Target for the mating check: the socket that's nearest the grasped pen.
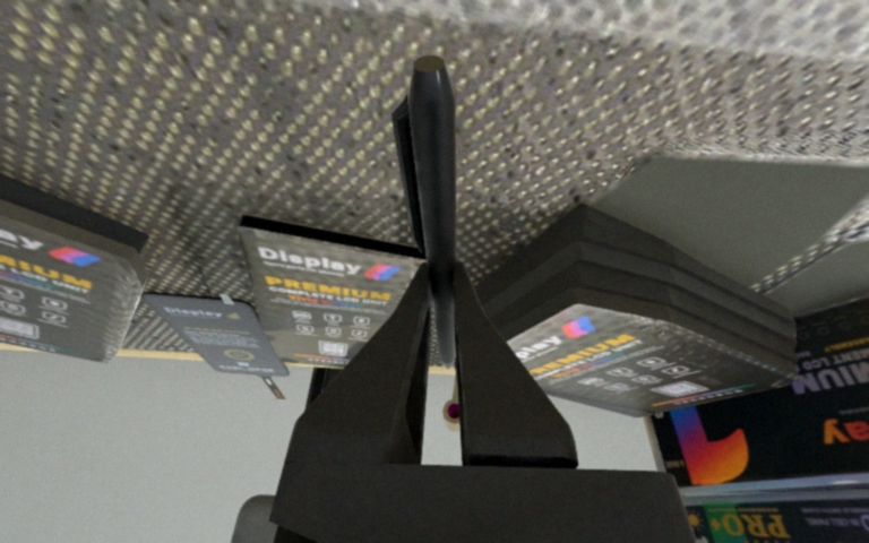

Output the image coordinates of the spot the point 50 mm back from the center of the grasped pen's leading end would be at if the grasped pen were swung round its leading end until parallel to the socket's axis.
(444, 331)
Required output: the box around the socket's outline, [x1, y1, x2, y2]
[448, 404, 461, 417]
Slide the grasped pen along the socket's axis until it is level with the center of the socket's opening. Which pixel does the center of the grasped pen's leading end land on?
(451, 407)
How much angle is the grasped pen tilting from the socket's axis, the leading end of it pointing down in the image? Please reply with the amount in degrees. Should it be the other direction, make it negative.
-1
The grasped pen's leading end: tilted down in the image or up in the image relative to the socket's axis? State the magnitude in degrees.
up, 1°
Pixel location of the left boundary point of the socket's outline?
(448, 411)
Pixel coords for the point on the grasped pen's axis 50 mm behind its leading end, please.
(446, 332)
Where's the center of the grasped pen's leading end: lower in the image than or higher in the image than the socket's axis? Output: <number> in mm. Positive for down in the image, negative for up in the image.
-2.3
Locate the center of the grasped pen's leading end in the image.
(448, 368)
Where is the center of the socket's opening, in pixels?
(454, 410)
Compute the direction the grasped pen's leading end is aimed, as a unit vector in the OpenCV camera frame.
[0.05, 0.54, 0.84]
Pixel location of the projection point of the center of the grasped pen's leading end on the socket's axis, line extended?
(452, 372)
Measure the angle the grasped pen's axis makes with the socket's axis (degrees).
1°
